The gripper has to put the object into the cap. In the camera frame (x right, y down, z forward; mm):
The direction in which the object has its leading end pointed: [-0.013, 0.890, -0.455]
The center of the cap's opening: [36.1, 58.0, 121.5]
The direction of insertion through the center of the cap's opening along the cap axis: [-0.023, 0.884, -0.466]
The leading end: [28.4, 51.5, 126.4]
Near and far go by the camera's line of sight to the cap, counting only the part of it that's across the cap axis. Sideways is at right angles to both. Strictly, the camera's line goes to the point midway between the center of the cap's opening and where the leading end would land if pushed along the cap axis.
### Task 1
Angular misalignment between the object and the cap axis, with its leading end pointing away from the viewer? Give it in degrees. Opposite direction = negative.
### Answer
1

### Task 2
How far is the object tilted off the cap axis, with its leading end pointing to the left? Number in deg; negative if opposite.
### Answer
0

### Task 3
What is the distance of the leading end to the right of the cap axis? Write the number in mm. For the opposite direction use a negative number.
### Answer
-7.9
